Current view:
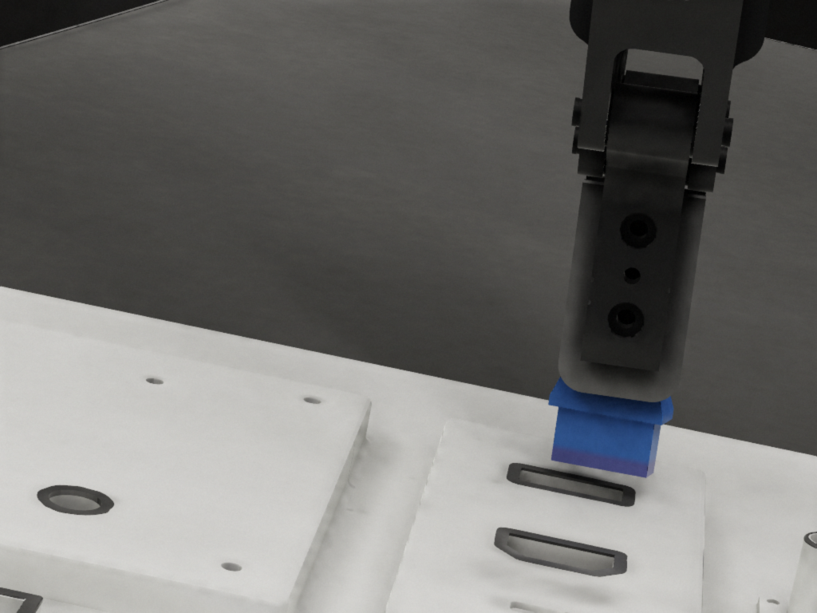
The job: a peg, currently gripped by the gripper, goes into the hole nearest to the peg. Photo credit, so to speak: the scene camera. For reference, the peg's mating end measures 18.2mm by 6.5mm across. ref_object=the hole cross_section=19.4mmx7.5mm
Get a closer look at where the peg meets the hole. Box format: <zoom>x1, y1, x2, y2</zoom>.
<zoom>480, 340, 740, 600</zoom>
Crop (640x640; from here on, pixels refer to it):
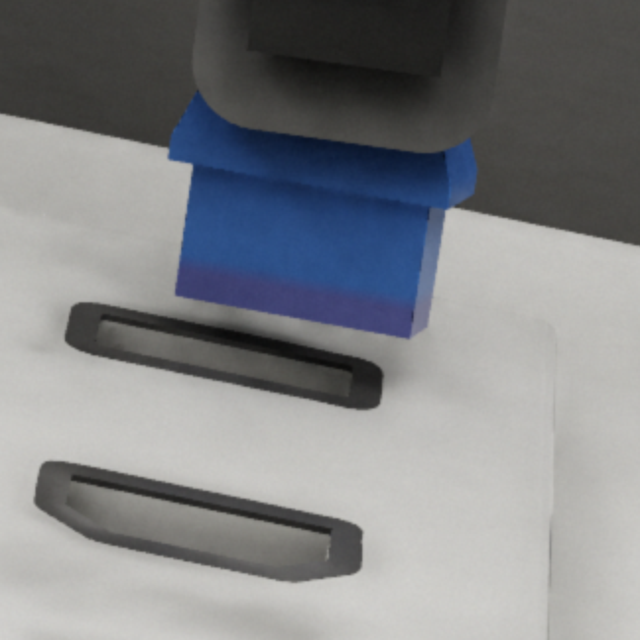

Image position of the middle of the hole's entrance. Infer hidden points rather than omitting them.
(224, 355)

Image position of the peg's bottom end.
(301, 311)

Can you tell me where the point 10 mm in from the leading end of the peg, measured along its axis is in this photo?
(320, 180)

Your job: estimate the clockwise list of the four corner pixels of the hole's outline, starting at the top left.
(100, 312), (354, 365), (350, 398), (93, 344)

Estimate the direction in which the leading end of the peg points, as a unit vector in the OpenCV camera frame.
[-0.13, 0.98, 0.13]

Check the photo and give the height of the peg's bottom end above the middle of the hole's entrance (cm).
0.39

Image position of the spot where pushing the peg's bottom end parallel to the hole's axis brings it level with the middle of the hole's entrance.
(290, 359)

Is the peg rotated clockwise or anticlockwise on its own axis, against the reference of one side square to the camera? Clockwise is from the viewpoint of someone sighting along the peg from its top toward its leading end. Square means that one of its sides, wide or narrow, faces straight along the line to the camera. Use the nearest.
Clockwise

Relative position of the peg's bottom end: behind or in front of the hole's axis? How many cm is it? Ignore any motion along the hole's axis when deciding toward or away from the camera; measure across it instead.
0.22 cm behind

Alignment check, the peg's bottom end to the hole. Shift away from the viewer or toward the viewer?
Toward

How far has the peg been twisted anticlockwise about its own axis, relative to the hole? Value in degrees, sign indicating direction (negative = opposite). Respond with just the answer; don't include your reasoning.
-11

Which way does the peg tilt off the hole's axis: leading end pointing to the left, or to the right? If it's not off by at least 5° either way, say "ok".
ok

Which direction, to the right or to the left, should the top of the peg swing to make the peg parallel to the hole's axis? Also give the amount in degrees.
4° right

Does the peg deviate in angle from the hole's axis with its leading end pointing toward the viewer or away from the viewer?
Toward

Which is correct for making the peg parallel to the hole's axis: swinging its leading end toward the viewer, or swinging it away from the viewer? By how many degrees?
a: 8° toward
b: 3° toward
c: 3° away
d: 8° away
d
